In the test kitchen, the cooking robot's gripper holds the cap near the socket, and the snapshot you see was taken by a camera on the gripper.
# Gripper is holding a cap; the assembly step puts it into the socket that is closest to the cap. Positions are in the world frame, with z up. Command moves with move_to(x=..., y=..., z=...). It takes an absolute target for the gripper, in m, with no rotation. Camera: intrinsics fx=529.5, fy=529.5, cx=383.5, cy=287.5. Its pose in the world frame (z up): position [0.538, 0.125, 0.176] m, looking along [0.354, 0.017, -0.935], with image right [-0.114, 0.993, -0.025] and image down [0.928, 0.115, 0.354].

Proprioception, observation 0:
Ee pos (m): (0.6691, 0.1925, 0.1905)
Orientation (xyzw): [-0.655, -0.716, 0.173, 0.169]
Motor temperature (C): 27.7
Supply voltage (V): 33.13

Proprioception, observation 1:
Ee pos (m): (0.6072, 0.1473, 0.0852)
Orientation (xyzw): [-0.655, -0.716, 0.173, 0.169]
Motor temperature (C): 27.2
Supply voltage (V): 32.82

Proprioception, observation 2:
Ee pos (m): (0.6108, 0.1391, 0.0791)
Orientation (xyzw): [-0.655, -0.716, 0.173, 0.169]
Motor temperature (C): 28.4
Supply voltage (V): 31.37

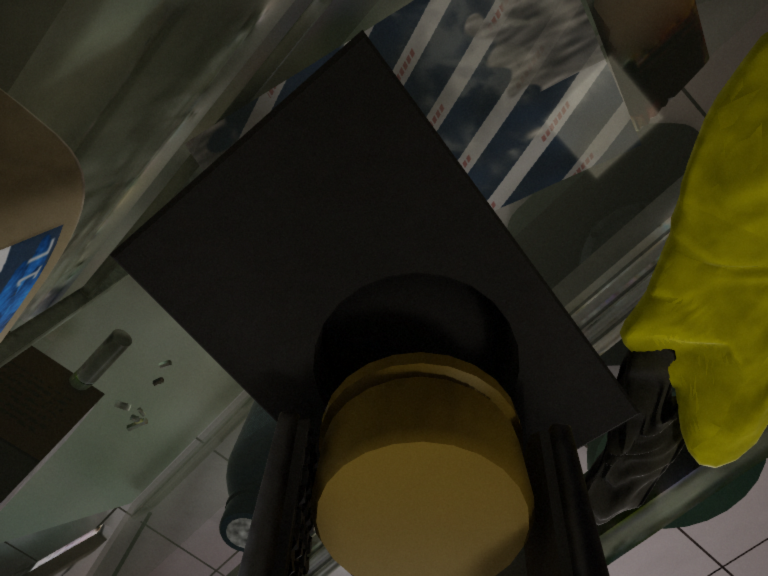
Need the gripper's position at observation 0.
(0.6691, 0.1925, 0.1905)
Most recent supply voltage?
31.37 V
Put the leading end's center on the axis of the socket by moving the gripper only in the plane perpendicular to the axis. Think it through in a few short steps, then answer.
Now at (0.6108, 0.1391, 0.0791)
Move by (-0.0144, -0.0027, 0.0000)
x: 0.6108 - 0.0144 = 0.5964
y: 0.1391 - 0.0027 = 0.1364
z: 0.0791 + 0.0000 = 0.0791
Answer: move_to(x=0.5964, y=0.1364, z=0.0791)
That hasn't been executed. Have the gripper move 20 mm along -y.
move_to(x=0.6108, y=0.1191, z=0.0791)
